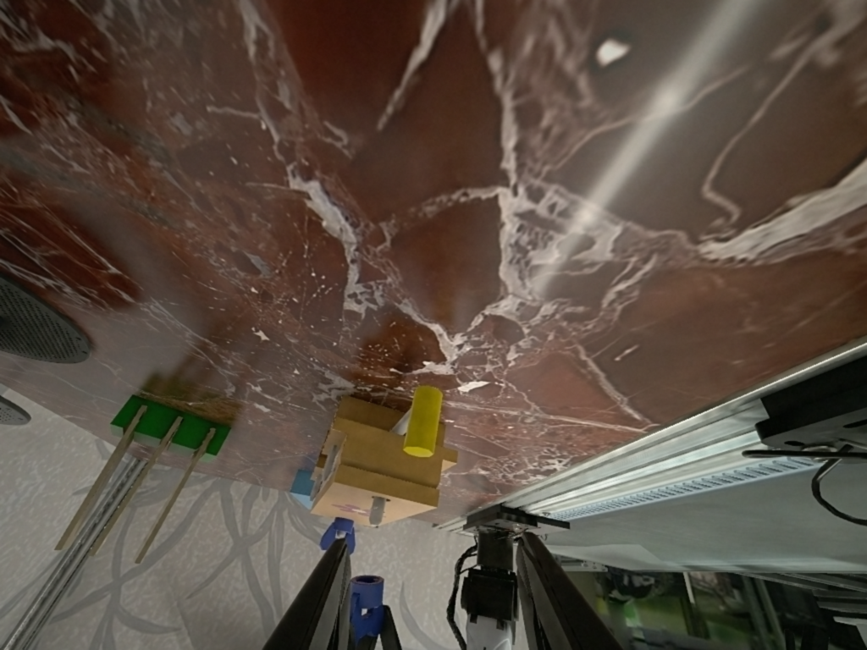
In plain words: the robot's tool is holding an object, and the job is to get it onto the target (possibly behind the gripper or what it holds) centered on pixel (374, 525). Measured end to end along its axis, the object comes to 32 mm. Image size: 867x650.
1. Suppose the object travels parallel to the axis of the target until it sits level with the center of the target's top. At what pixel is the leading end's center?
x=379, y=526

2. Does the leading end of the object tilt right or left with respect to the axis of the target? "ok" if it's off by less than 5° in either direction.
left

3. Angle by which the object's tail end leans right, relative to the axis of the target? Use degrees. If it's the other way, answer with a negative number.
8

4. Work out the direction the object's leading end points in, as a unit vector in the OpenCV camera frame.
[0.04, -0.91, 0.41]

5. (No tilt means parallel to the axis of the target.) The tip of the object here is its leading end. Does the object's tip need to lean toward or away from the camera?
It needs to lean away from the camera.

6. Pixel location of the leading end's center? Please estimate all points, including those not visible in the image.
x=367, y=579

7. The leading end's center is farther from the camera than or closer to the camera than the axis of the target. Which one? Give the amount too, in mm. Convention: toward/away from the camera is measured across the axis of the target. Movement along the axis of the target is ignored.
Hard to tell from this view: probably between 16.0 mm closer and 8.0 mm farther. I'd look again from closer, or from another side.

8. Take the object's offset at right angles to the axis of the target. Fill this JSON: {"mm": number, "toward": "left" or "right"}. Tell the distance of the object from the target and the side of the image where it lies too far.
{"mm": 3.6, "toward": "right"}

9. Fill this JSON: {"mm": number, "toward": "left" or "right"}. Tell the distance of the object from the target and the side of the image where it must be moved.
{"mm": 3.6, "toward": "left"}

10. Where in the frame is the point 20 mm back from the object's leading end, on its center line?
x=363, y=618
